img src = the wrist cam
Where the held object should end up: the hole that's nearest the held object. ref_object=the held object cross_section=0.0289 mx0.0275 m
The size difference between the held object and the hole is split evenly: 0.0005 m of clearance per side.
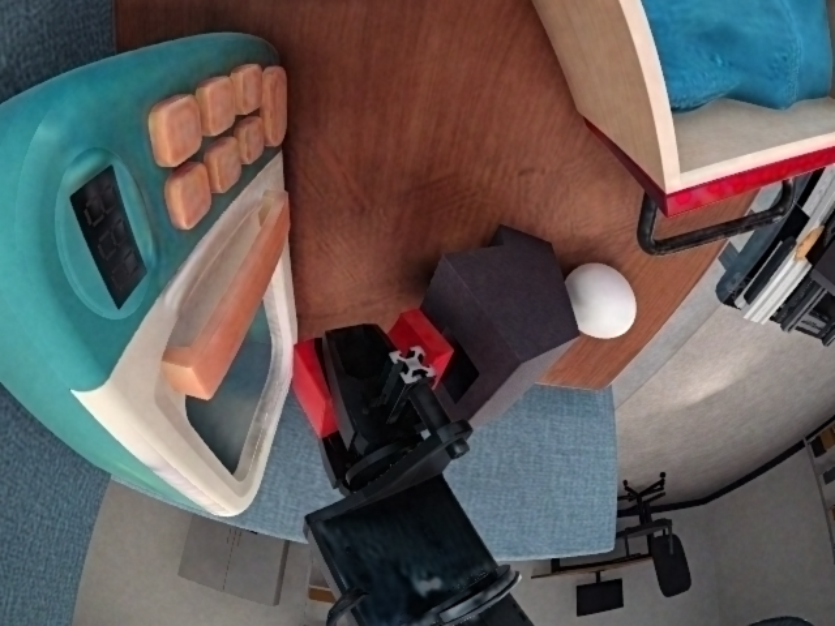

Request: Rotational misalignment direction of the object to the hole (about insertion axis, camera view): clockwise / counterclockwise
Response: counterclockwise

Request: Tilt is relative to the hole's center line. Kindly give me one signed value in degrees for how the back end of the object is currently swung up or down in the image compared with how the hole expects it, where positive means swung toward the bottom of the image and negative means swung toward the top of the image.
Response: +2.5°

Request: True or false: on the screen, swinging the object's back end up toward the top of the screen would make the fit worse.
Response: False

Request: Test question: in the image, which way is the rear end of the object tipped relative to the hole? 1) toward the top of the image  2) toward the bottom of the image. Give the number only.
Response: 2

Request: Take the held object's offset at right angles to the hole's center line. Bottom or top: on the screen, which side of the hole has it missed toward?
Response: top

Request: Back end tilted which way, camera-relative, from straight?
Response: Toward the camera.

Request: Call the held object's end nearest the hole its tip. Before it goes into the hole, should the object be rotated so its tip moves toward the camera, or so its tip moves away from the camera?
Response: It should be rotated so its tip moves toward the camera.

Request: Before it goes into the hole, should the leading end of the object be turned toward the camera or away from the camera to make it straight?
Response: toward
